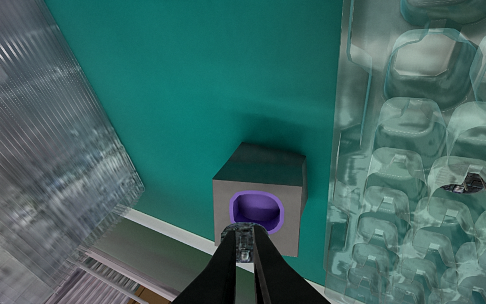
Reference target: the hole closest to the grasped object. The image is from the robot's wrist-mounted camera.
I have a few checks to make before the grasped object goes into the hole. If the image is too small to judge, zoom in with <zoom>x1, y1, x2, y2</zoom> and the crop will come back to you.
<zoom>190, 160, 330, 300</zoom>
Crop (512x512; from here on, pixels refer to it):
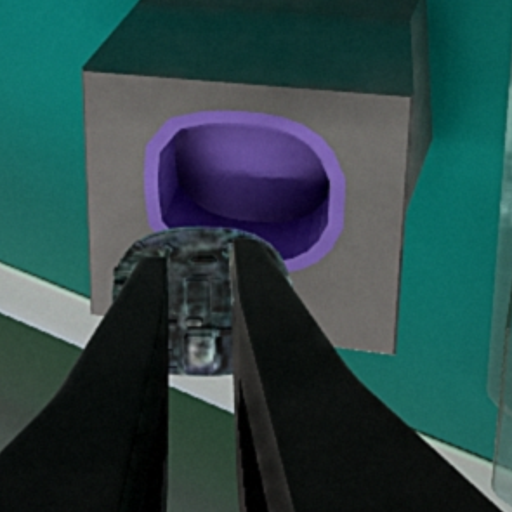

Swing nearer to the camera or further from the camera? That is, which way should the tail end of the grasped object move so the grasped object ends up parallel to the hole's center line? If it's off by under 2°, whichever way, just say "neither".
Further

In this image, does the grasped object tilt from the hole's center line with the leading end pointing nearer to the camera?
No

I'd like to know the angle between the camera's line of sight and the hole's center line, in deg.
30.6°

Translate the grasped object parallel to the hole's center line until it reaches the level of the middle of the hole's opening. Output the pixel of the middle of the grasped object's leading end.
[235, 192]

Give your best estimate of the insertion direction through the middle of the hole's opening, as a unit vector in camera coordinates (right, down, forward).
[0.20, -0.27, 0.94]

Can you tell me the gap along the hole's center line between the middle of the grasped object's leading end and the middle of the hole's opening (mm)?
29.3 mm
